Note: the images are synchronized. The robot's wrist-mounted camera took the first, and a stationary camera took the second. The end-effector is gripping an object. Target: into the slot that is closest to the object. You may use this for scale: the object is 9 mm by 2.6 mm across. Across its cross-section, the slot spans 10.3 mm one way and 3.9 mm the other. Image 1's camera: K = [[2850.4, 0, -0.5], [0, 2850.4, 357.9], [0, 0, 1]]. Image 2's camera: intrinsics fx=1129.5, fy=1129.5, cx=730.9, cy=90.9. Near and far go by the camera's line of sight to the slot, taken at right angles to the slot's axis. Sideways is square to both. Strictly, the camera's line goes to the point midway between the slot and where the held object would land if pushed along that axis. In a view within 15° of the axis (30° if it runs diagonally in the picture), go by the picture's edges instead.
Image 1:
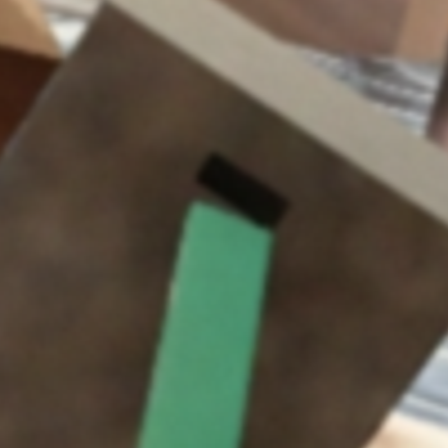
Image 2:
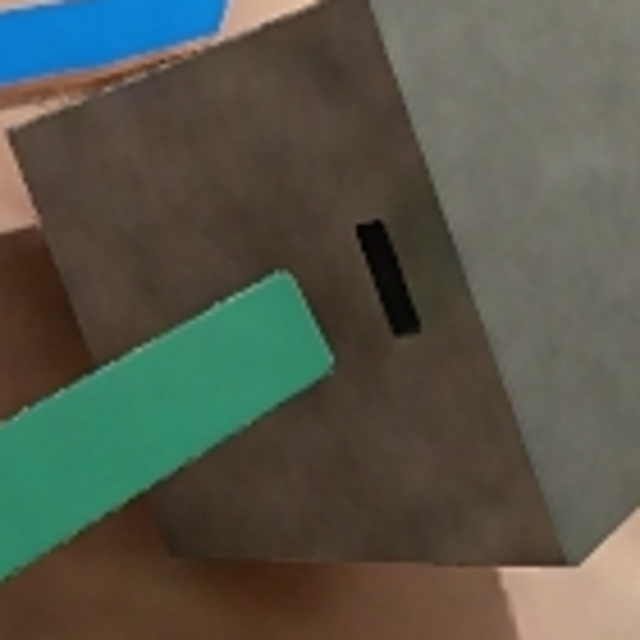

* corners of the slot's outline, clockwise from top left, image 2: (353, 225), (382, 218), (424, 334), (394, 338)

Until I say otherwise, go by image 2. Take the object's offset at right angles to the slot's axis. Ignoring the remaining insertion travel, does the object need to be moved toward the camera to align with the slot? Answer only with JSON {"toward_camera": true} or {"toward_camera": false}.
{"toward_camera": true}

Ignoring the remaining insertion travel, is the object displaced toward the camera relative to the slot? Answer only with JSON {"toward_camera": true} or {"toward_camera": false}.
{"toward_camera": false}
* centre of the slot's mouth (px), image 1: (242, 191)
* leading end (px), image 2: (311, 318)
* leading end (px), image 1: (229, 224)
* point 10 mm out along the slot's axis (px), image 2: (290, 329)
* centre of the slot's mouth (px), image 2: (388, 279)
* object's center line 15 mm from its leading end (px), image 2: (129, 425)

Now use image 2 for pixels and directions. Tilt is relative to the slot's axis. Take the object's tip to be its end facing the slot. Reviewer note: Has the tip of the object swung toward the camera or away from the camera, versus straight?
The tip has swung 10° toward the camera.

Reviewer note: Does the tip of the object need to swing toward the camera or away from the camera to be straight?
The tip needs to swing 10° away from the camera.
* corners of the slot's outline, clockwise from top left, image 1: (212, 150), (293, 203), (272, 232), (192, 179)

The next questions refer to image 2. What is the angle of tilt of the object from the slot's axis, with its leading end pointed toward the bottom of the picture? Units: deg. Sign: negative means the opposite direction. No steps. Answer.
-4
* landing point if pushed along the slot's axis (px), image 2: (371, 287)

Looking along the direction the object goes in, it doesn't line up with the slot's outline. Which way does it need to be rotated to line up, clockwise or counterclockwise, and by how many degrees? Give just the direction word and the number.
clockwise 11

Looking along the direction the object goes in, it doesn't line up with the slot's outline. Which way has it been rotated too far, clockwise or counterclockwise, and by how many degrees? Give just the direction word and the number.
counterclockwise 11
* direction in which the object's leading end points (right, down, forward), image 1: [0.14, -0.43, 0.89]
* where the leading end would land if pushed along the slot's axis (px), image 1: (233, 212)
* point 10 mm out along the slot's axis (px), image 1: (237, 210)
